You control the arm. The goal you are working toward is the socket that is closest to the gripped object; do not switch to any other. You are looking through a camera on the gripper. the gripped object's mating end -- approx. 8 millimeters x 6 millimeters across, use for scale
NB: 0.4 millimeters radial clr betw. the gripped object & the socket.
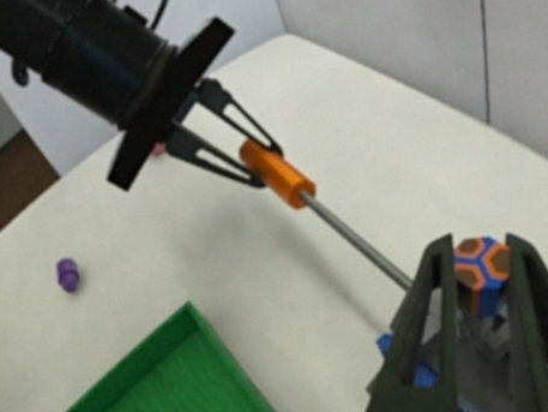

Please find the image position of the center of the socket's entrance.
x=492, y=319
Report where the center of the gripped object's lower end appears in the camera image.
x=476, y=334
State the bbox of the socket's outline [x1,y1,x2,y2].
[476, 305, 508, 333]
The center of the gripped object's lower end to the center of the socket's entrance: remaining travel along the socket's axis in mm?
2.7 mm
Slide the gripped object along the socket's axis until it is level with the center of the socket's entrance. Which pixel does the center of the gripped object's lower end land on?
x=476, y=337
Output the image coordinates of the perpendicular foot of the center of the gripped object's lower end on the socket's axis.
x=492, y=315
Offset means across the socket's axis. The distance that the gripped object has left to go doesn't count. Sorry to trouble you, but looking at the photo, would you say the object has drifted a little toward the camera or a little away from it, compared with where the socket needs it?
toward
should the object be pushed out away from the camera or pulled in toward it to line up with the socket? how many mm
pushed out away from the camera, 7.2 mm
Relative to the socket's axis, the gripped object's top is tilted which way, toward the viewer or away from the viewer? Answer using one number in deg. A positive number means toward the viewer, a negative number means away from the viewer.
1
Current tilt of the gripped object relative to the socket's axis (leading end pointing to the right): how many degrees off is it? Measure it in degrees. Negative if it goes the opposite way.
-3
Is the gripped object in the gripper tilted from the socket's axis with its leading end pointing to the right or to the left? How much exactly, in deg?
left, 3°
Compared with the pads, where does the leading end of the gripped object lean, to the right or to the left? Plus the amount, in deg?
right, 2°
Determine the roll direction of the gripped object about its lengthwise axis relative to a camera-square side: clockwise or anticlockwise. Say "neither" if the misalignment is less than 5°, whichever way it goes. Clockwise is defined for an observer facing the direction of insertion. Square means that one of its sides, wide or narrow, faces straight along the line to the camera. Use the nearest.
clockwise
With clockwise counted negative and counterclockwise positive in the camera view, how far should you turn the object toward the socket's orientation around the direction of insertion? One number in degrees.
-6°
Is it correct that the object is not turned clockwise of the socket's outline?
Yes
